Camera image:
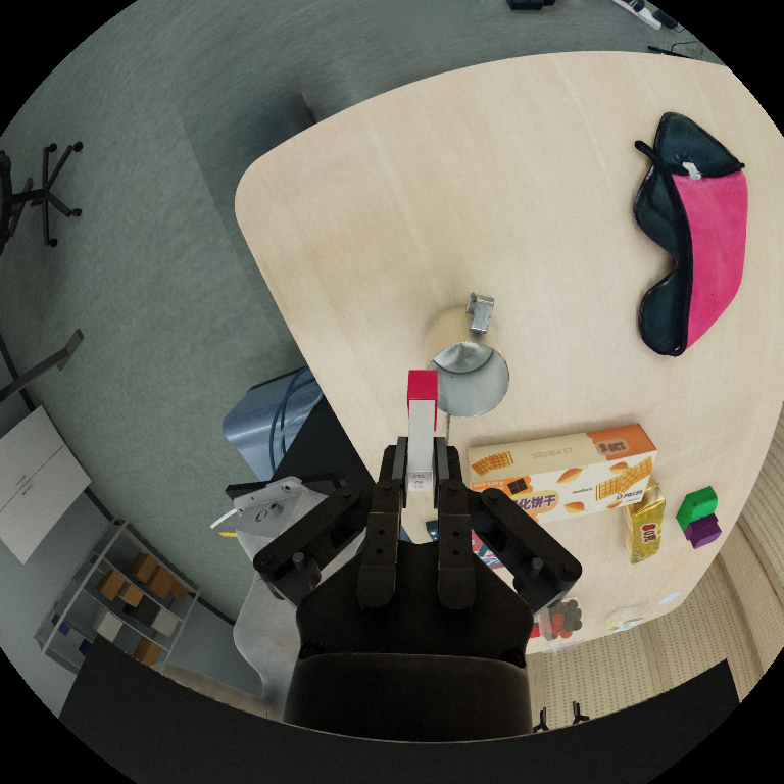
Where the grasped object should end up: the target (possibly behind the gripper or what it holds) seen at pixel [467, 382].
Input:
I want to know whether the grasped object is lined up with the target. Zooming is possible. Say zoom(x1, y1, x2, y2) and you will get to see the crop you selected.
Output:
zoom(290, 260, 600, 570)
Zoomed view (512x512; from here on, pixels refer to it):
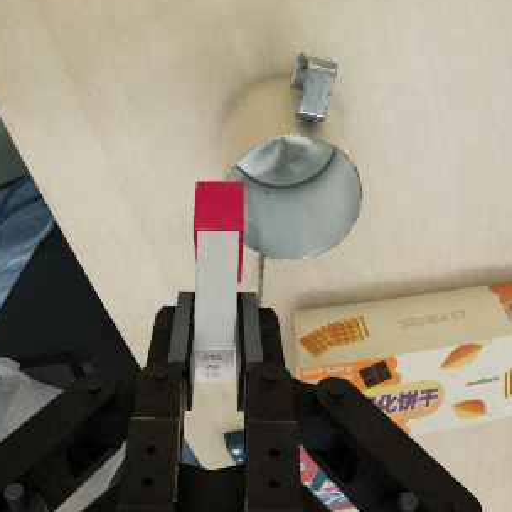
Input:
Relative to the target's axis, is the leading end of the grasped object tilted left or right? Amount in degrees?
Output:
0 degrees
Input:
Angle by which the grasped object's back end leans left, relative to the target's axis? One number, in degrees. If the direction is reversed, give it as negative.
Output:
0
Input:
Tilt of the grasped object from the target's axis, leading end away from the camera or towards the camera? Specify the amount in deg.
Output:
24 degrees towards
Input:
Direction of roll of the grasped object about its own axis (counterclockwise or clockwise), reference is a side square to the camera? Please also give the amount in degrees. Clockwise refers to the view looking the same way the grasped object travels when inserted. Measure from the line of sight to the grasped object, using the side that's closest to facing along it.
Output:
2 degrees counterclockwise
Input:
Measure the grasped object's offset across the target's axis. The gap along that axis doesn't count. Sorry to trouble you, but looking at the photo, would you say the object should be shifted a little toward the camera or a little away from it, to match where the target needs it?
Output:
away
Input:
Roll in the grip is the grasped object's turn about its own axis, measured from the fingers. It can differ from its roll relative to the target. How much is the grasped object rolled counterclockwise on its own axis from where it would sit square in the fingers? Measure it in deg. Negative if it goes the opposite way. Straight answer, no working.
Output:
1
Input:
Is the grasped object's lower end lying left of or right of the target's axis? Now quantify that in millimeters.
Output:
31 mm left
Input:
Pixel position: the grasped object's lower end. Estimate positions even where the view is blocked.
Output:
[220, 211]
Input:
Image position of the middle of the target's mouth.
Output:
[293, 201]
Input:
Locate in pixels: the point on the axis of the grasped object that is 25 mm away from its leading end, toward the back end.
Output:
[218, 265]
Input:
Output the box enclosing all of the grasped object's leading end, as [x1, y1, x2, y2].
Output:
[195, 180, 243, 238]
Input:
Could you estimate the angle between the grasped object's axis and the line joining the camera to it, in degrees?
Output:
53
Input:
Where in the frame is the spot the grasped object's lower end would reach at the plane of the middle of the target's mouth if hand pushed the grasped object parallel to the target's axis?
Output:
[222, 187]
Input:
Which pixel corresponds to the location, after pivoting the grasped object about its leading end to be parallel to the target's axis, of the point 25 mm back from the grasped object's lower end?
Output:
[217, 245]
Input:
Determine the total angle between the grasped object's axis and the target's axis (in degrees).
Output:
24
